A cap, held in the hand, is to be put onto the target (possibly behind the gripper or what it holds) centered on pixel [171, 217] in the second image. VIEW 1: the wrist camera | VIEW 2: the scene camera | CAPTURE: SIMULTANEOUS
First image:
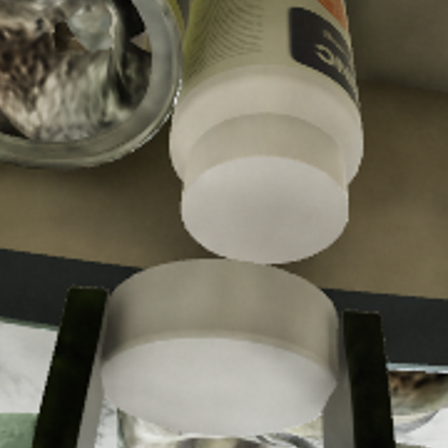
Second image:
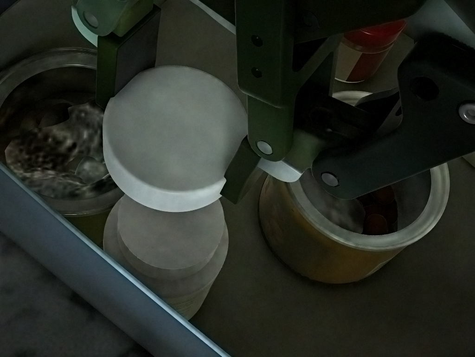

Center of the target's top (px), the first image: [264, 215]
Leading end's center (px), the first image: [221, 324]
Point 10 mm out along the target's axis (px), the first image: [263, 248]
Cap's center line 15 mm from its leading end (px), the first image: [216, 391]
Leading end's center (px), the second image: [173, 147]
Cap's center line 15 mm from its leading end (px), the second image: [178, 126]
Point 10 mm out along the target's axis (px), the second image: [174, 208]
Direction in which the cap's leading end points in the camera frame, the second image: [-0.18, 0.40, 0.90]
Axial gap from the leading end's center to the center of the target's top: 36 mm
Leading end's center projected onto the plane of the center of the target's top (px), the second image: [165, 190]
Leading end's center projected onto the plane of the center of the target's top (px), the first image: [230, 192]
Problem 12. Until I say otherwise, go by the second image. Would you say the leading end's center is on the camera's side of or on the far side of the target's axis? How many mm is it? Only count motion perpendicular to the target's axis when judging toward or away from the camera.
Far side, 11 mm
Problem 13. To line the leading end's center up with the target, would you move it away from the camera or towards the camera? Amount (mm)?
Towards, 11 mm
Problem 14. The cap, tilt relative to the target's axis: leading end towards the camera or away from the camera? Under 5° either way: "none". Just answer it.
none
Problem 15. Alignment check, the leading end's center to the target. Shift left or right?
Right
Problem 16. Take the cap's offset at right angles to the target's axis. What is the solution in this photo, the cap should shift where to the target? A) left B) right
B
